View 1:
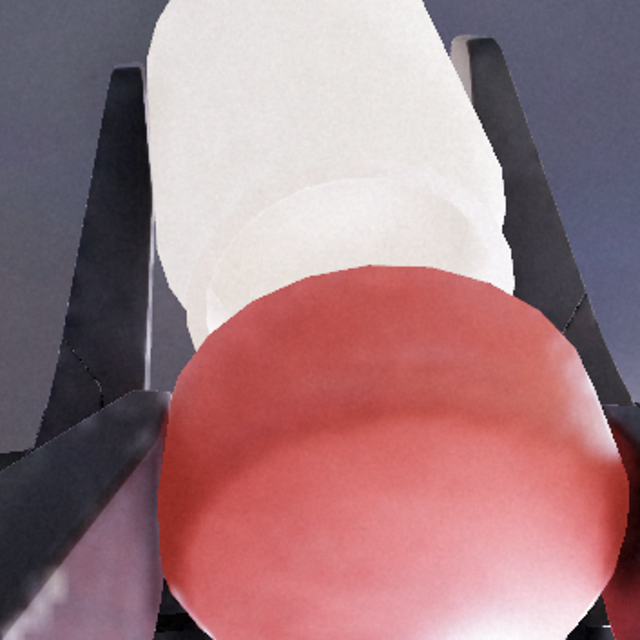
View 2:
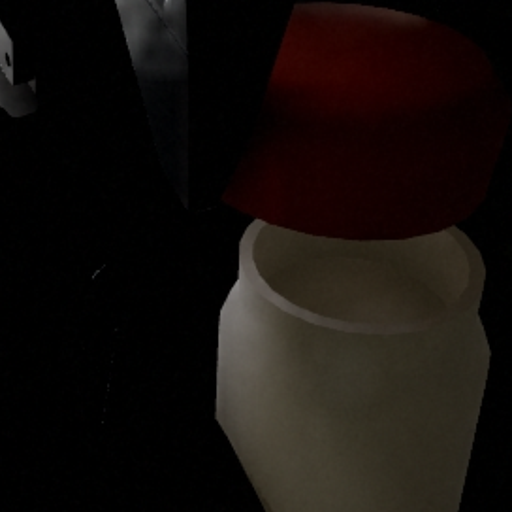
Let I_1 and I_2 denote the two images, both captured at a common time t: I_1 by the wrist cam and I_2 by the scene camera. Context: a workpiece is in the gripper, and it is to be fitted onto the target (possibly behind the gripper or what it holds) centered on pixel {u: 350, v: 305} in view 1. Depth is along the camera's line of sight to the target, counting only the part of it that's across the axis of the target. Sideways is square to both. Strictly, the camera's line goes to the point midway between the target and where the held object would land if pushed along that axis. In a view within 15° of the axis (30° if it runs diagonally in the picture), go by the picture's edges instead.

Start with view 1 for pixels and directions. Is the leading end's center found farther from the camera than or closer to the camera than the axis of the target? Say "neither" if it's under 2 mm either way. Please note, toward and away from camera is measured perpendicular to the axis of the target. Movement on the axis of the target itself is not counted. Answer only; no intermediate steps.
Farther
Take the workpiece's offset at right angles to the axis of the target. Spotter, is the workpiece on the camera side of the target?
No
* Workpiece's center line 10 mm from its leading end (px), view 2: (340, 94)
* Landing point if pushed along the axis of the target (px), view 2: (320, 231)
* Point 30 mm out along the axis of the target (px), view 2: (378, 70)
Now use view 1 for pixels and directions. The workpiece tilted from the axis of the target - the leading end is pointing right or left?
Right
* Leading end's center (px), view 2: (327, 155)
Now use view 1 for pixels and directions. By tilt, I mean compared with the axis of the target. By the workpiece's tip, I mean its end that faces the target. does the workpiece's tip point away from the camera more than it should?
yes
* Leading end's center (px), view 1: (378, 448)
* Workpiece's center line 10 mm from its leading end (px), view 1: (386, 521)
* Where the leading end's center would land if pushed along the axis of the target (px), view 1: (356, 360)
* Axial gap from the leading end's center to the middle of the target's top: 13.8 mm
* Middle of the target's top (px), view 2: (356, 255)
